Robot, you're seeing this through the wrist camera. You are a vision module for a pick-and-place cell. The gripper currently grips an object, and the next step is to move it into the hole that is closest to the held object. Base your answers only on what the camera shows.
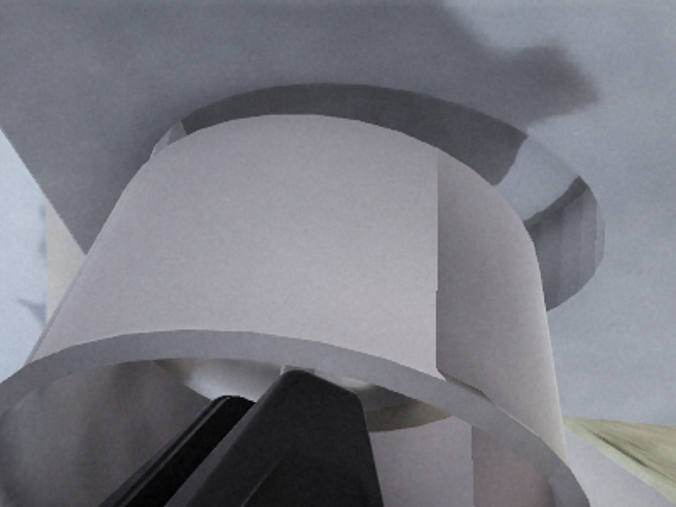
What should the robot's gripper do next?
Swing the object's back end 12° further from the camera, pivoting on its leading end. Move the object 5 mm to the right. Then guide it straight in.
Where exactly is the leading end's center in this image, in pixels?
(323, 277)
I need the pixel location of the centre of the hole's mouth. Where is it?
(371, 231)
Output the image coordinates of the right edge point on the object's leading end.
(534, 313)
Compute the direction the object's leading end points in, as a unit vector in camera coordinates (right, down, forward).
[0.13, -0.74, 0.66]
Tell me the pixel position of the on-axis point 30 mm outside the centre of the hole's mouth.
(336, 441)
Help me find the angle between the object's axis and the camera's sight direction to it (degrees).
50
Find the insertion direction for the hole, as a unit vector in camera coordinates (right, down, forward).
[0.15, -0.86, 0.49]
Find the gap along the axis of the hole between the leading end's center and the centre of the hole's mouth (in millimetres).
8
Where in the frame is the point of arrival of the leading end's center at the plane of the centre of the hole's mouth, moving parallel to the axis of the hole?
(332, 226)
